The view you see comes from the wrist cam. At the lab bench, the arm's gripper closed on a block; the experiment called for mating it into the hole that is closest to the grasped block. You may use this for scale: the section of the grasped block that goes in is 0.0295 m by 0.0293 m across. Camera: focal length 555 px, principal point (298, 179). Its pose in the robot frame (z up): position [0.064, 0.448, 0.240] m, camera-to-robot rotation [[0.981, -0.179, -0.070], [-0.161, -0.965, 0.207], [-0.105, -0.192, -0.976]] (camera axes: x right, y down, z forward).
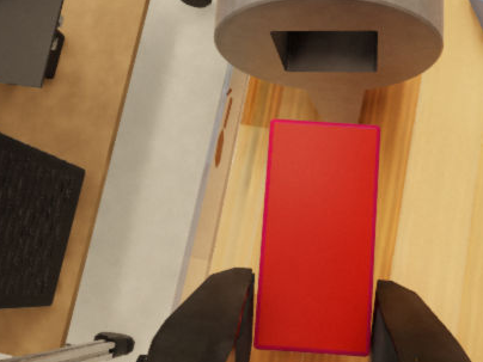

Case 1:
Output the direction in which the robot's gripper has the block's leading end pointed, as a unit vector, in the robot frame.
[0.23, 0.97, 0.06]
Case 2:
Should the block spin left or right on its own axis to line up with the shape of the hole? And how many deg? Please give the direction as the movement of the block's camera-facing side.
8° left
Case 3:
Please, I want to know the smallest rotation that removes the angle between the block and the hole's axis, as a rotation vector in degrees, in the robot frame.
[-4, 1, 1]
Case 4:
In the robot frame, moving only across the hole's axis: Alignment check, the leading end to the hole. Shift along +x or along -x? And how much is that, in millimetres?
0.3 mm -x
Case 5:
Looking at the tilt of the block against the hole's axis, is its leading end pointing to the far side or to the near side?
Near side
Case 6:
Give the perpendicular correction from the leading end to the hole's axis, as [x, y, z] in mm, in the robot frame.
[-0.3, 0.1, -2.7]
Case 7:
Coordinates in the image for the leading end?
(323, 132)
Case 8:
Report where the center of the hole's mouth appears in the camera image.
(327, 53)
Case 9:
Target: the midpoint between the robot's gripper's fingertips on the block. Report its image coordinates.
(312, 307)
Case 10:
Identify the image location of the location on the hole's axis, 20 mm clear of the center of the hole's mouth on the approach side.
(323, 116)
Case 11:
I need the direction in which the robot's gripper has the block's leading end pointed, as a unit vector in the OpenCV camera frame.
[0.07, -0.99, 0.12]
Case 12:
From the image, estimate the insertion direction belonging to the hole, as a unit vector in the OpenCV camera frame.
[0.06, -0.98, 0.19]
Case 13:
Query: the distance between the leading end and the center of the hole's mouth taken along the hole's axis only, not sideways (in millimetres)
25.7
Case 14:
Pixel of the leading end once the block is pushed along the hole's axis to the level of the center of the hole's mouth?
(327, 49)
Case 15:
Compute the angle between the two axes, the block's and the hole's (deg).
4
